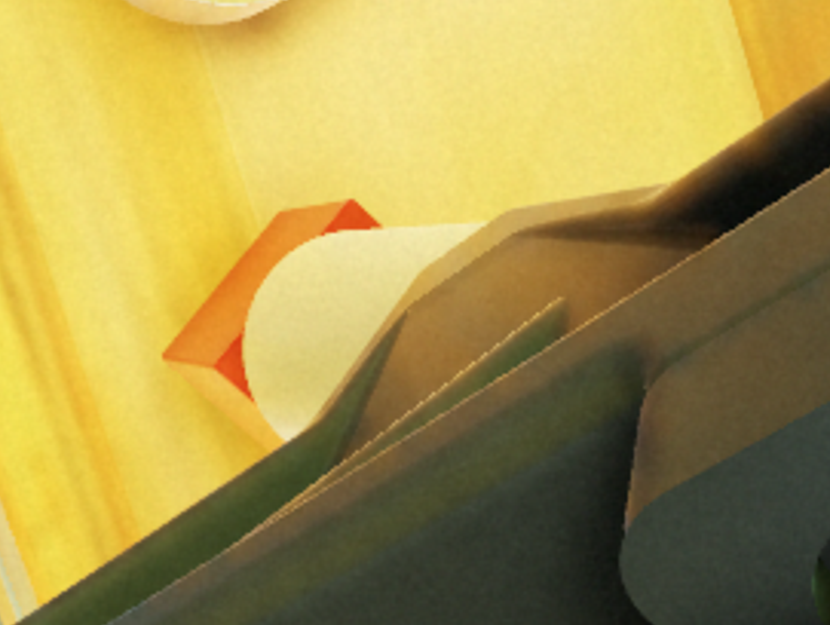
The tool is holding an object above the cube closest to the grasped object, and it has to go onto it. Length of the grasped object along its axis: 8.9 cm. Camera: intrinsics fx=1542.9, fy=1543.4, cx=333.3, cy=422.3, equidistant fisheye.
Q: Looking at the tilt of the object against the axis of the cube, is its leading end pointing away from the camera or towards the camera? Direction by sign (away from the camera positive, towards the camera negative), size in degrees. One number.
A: 0

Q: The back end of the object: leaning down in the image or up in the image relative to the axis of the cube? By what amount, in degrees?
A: 1° down

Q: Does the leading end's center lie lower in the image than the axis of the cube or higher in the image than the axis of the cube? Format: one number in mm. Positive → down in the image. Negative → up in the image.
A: -1

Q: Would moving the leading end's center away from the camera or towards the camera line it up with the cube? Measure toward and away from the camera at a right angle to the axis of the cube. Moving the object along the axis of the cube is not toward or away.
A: Away
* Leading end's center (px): (352, 347)
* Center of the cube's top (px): (367, 354)
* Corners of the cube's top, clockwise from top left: (353, 194), (511, 343), (380, 512), (212, 368)
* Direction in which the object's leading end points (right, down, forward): [-0.34, -0.09, 0.94]
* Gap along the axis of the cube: 2 mm
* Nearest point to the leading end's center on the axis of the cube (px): (373, 355)
